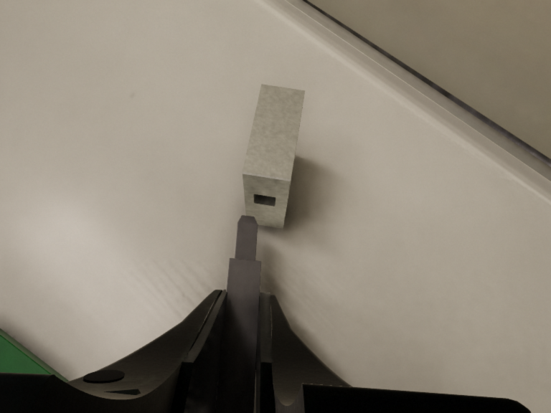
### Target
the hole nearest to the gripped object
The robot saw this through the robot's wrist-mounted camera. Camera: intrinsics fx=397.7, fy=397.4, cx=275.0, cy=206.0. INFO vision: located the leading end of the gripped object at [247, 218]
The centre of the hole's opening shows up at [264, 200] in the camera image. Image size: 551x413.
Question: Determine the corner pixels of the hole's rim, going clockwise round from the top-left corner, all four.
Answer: [253, 193], [275, 197], [275, 206], [253, 203]
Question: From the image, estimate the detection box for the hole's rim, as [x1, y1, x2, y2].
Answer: [253, 193, 275, 206]
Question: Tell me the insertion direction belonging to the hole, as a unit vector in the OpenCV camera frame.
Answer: [0.16, -0.90, 0.40]
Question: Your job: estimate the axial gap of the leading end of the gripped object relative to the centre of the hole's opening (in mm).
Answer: 6.9 mm
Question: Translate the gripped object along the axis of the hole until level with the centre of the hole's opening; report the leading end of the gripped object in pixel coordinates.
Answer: [250, 202]
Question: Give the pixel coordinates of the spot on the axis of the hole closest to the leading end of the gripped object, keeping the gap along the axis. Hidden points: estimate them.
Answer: [261, 215]
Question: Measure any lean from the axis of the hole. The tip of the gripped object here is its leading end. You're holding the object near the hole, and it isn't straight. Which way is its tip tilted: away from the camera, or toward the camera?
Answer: away
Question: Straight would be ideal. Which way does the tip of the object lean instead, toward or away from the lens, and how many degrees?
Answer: Away from the lens, 6°
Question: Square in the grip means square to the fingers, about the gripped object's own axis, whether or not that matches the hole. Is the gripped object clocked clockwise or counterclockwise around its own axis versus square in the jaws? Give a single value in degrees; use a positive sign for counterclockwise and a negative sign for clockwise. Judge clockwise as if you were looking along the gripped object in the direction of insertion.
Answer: -8
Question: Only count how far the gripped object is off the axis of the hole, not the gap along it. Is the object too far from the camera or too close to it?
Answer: Too far from the camera, by 5.4 mm.
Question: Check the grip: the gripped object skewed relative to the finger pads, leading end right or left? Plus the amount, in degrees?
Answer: 0 degrees
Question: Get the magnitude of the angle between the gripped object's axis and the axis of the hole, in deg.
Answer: 9 degrees
